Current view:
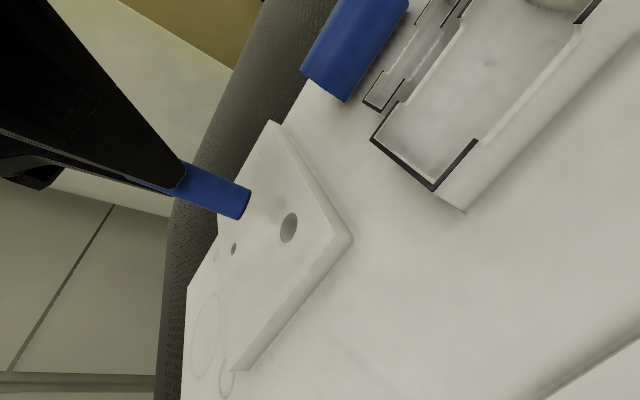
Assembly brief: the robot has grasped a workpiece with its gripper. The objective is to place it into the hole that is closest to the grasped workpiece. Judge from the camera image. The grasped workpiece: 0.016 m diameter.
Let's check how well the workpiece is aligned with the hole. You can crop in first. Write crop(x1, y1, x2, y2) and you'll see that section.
crop(120, 90, 320, 290)
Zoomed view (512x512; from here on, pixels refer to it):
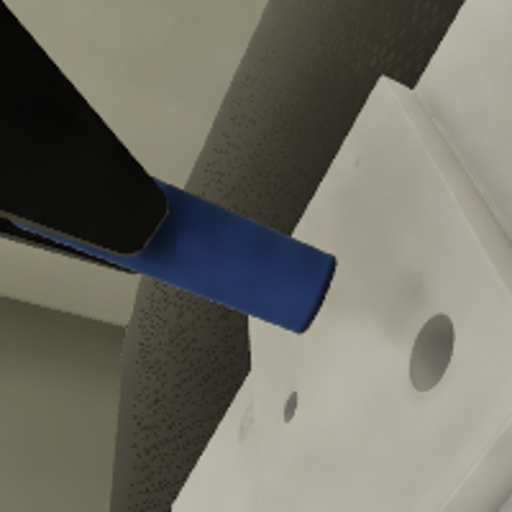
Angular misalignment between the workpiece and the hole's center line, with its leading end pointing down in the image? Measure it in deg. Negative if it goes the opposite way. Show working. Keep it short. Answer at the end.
Leading end at (319, 296)
20 mm back along its center line: (213, 252)
If it were straight, that would be at (211, 261)
The difference has a component of 9.4 px up in the image
At about 5.78 px/mm, that's 9.4 / 5.78 = 1.6 mm
Its tail end leans asin(1.6 / 20) = 5° that way, so its leading end points down in the image
Answer: 5
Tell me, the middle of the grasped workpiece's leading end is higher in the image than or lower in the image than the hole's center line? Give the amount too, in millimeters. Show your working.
Leading end at (319, 296), hole at (430, 352)
Gap along the axis ≈ 27.2 mm
Pushed straight in, it lands at (439, 334)
Its miss has a component of 19.5 px up in the image
Scale that way ≈ 4.79 px/mm
Offset = 19.5 / 4.79 = 4.1 mm
Answer: Higher, 4.1 mm
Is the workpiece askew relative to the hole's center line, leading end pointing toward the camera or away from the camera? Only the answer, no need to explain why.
Toward
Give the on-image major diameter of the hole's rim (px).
81 px
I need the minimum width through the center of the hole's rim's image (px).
40 px
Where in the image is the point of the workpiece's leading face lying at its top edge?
(337, 257)
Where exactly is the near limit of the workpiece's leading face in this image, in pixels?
(326, 296)
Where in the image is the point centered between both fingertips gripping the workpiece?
(160, 236)
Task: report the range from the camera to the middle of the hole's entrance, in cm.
14.6 cm
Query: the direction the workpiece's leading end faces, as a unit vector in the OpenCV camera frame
[0.85, 0.39, 0.36]
